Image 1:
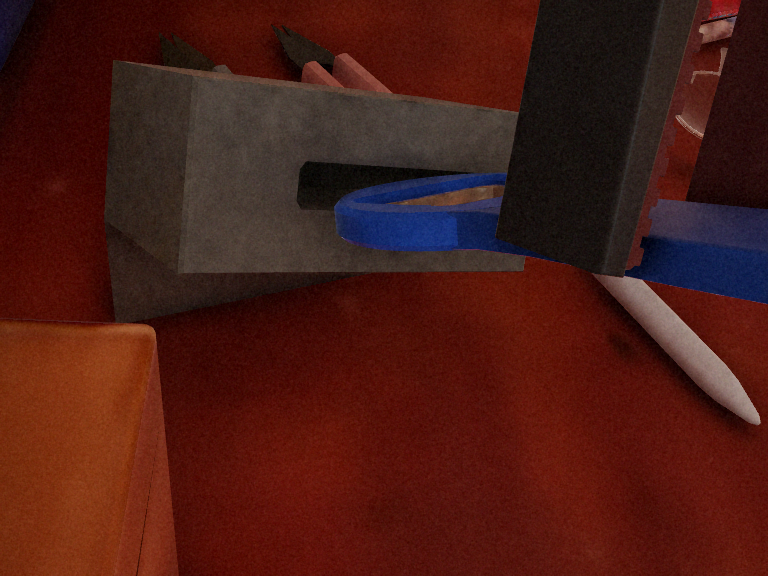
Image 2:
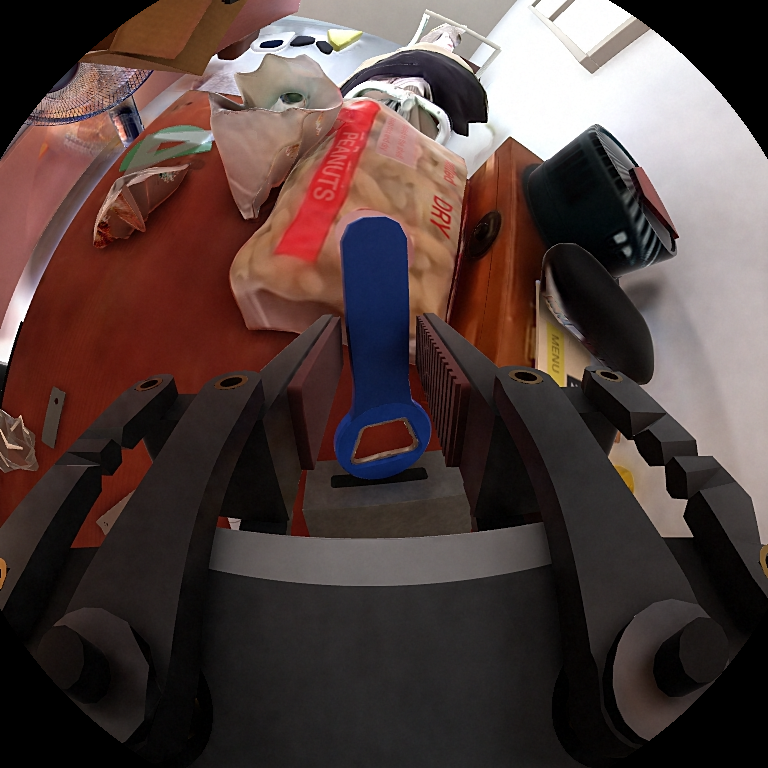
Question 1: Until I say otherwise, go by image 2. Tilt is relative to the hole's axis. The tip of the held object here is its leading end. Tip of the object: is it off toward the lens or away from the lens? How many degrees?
Away from the lens, 5.8°
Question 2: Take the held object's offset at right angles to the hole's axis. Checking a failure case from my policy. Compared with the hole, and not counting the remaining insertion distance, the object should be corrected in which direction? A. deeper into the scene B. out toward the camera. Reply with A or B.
B
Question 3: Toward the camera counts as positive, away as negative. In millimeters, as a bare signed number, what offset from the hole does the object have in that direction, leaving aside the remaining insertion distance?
-2.0
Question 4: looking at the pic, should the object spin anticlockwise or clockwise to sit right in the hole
clockwise
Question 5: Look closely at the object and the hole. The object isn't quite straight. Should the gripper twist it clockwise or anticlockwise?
clockwise
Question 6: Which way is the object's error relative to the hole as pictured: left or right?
Right
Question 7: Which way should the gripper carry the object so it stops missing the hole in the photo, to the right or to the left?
It should carry it to the left.
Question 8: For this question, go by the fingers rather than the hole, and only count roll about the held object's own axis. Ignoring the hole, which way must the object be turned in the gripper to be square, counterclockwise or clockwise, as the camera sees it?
It must be turned clockwise in the gripper.
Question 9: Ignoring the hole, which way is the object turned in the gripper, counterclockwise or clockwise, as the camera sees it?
It's turned counterclockwise in the gripper.
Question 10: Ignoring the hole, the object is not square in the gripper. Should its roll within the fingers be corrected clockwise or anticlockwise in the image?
Clockwise
